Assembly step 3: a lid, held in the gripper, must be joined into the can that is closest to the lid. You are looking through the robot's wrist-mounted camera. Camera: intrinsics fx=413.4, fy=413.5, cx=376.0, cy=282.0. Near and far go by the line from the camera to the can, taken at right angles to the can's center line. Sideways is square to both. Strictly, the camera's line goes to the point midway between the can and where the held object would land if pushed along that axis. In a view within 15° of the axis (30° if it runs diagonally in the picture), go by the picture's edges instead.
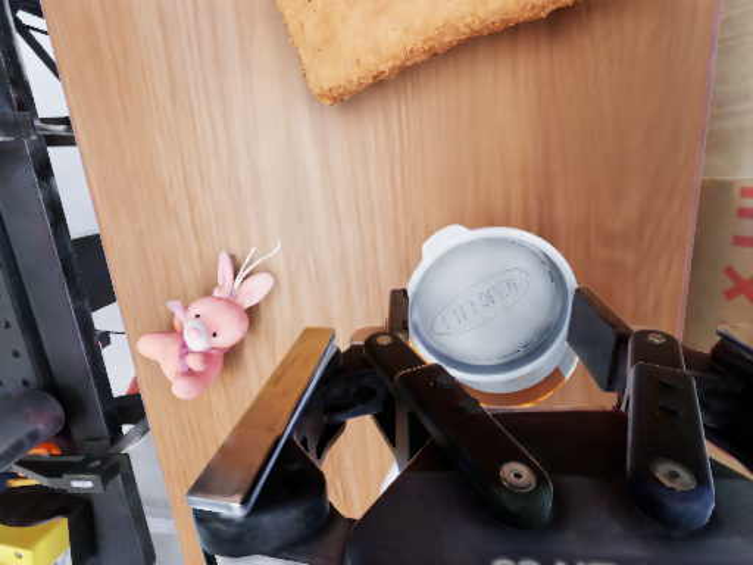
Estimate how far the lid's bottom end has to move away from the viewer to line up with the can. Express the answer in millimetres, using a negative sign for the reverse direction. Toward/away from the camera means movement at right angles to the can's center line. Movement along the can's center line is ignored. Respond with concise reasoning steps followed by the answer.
Leading end at [484, 301], can at [504, 345]
Gap along the axis ≈ 8.7 mm
Pushed straight in, it lands at [482, 295]
Its miss has a component of 54.7 px toward the viewer
Scale that way ≈ 2.18 px/mm
Offset = 54.7 / 2.18 = 25.1 mm
=> 25.1

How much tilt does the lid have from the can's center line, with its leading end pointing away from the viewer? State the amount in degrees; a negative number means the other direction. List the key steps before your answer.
Leading end at [484, 301]
10 mm back along its center line: [489, 312]
If it were straight, that would be at [488, 309]
The difference has a component of 3.3 px away from the viewer
At about 2.47 px/mm, that's 3.3 / 2.47 = 1.3 mm
Its rear end leans asin(1.3 / 10) = 7° that way, so its leading end points toward the viewer
=> -7

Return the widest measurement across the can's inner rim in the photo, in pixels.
146 px

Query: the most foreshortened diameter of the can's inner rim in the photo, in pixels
129 px

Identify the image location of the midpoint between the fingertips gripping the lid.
[483, 301]

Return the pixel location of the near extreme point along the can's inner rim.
[477, 282]

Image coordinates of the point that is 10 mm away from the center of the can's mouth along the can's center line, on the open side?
[508, 355]

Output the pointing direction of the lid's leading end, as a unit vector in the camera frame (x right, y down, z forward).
[0.06, -0.39, 0.92]
